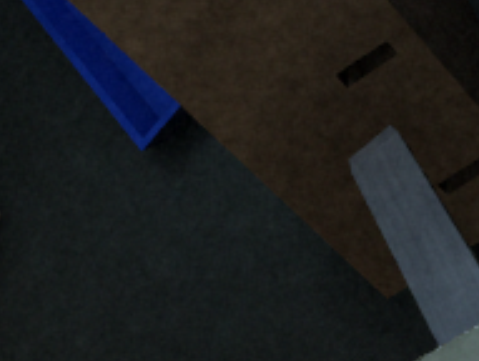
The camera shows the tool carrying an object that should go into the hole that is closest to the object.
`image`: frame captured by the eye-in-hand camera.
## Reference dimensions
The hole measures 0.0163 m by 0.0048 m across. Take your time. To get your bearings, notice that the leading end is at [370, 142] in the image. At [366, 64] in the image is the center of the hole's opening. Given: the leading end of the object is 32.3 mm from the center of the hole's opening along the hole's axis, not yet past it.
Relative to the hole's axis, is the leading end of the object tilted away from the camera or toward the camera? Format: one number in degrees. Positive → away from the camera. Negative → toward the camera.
1

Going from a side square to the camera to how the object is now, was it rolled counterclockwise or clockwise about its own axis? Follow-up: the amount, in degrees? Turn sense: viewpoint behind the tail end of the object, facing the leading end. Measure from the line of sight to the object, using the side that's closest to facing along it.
counterclockwise, 14°

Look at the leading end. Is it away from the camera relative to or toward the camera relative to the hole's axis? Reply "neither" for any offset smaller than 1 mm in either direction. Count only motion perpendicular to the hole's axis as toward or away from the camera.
away

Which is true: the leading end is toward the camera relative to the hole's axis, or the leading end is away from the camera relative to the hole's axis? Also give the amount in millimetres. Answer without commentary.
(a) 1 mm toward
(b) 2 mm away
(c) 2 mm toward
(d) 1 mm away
b
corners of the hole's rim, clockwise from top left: [335, 75], [386, 40], [398, 53], [347, 87]
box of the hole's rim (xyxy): [335, 40, 398, 87]
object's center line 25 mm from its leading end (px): [404, 204]
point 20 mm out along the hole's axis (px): [369, 105]
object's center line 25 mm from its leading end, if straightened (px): [375, 210]
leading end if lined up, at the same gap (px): [371, 134]
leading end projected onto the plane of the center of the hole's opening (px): [366, 72]
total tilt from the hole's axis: 15°
